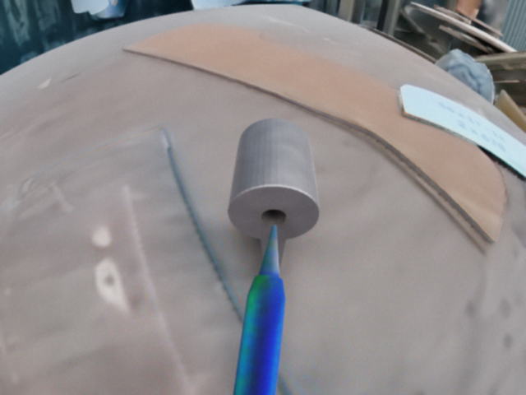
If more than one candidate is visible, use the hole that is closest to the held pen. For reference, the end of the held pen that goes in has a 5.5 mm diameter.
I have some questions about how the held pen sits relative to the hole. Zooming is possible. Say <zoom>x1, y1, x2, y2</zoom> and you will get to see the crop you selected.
<zoom>220, 180, 350, 310</zoom>
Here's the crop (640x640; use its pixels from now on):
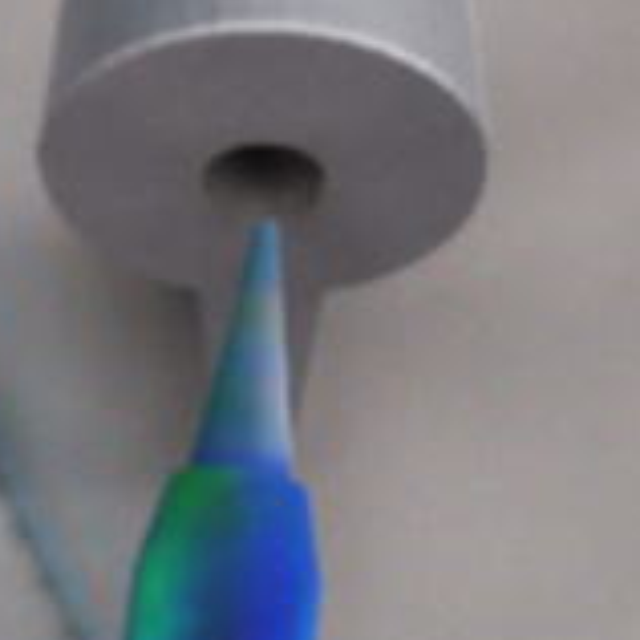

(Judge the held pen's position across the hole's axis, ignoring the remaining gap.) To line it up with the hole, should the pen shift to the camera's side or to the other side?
the camera's side

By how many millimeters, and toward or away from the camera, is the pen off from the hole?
2.3 mm away from the camera.

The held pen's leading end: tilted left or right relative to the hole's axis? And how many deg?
4.6 degrees right

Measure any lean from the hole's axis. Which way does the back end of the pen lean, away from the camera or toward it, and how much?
Away from the camera, 5.3 degrees.

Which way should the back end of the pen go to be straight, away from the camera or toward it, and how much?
Toward the camera, 5.3 degrees.
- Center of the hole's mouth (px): [263, 182]
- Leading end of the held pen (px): [266, 226]
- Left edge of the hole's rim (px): [200, 181]
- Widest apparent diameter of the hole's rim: 126 px
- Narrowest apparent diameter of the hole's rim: 73 px
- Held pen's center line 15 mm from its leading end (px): [243, 435]
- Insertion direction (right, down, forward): [0.04, -0.76, 0.64]
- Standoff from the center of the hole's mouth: 2.0 mm
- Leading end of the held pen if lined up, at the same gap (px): [263, 207]
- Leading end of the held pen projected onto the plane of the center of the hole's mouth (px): [266, 201]
